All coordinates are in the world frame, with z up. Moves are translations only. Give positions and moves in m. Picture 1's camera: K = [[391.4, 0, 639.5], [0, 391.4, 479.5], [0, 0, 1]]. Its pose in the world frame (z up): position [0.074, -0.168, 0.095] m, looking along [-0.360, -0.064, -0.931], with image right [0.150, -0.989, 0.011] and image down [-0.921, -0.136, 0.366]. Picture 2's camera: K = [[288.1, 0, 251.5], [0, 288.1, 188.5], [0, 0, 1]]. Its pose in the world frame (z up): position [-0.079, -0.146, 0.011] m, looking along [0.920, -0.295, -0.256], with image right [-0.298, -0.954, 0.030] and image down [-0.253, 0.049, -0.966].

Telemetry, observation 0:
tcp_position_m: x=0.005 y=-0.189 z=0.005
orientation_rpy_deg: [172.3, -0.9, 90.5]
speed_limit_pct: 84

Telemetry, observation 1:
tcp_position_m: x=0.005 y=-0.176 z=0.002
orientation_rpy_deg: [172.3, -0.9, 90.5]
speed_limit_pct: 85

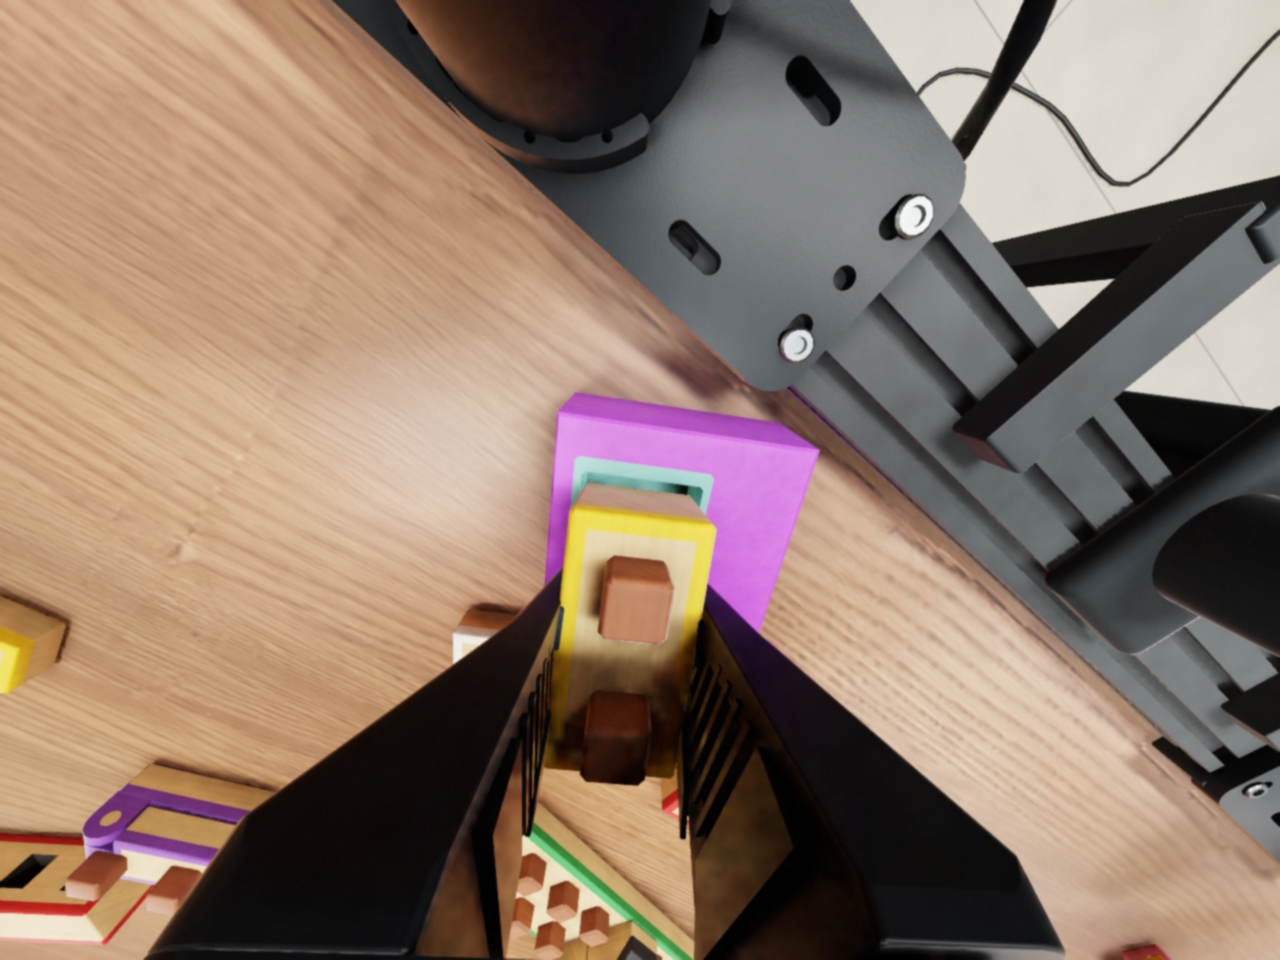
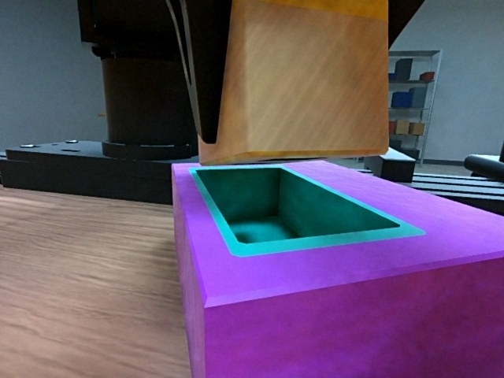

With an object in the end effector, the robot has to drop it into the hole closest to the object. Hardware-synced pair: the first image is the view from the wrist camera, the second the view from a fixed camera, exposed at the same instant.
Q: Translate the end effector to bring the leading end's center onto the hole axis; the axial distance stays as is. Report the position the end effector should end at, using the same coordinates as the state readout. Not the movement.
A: x=0.004 y=-0.177 z=0.002
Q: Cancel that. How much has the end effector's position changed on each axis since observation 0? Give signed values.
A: x=0.000 y=0.013 z=-0.003
